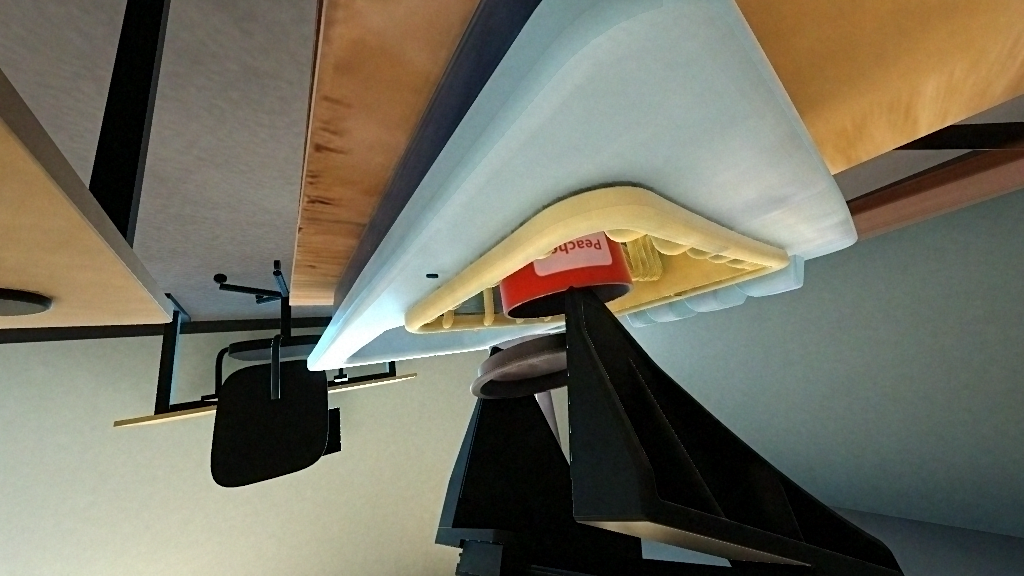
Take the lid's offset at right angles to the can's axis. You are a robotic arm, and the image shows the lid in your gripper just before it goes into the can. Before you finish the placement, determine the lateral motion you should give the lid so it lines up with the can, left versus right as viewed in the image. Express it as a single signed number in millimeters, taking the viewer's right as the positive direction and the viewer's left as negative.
+17 mm
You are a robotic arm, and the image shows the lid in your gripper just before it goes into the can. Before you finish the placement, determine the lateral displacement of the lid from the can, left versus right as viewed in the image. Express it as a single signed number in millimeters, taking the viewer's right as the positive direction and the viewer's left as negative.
-17 mm
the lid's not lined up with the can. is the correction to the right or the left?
to the right
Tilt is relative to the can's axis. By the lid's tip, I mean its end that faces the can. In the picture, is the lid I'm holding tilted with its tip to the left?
Yes
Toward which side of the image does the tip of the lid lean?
Left
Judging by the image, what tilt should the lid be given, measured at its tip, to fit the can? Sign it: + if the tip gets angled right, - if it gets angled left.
4°
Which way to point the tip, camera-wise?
Toward the camera.
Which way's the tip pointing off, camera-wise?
Away from the camera.
